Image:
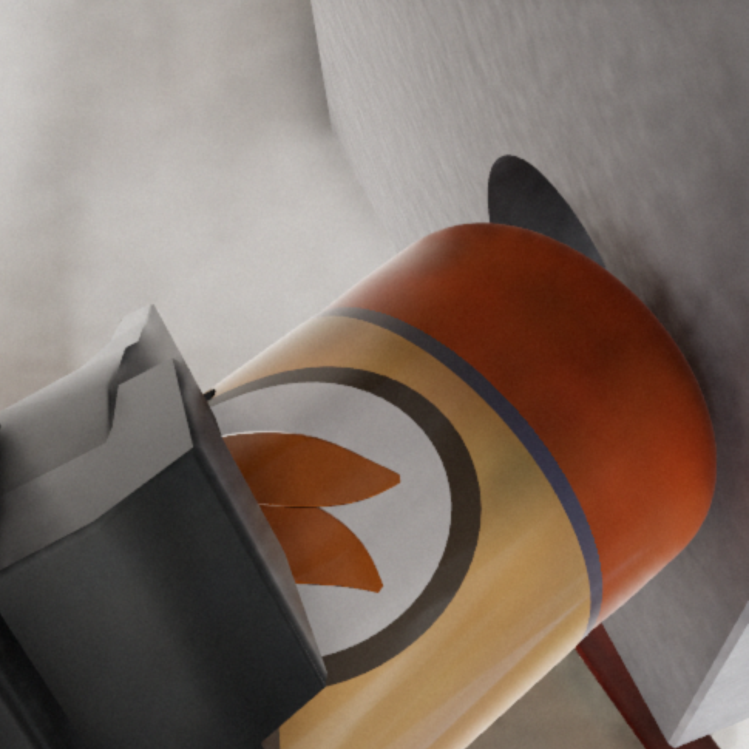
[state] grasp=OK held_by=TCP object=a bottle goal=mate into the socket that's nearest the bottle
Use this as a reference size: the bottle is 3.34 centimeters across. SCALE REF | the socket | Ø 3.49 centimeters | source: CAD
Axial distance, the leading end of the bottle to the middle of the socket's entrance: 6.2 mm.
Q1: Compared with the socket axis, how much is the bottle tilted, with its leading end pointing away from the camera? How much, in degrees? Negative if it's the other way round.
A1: 22
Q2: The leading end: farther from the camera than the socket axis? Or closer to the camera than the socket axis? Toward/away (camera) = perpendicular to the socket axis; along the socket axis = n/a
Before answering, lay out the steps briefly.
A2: Leading end at (564, 376), socket at (567, 324)
Gap along the axis ≈ 6.2 mm
Pushed straight in, it lands at (633, 347)
Its miss has a component of 50.1 px closer to the camera
Scale that way ≈ 3.33 px/mm
Offset = 50.1 / 3.33 = 15.0 mm
Answer: closer
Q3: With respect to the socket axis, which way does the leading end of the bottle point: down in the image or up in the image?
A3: up
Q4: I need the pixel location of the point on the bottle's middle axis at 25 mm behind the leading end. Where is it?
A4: (353, 547)
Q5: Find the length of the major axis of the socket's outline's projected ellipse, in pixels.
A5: 363 px
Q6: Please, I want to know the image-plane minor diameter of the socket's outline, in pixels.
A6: 104 px
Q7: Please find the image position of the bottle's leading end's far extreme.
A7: (480, 423)
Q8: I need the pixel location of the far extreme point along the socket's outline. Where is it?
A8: (527, 344)
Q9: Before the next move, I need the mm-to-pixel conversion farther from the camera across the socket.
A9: 2.9
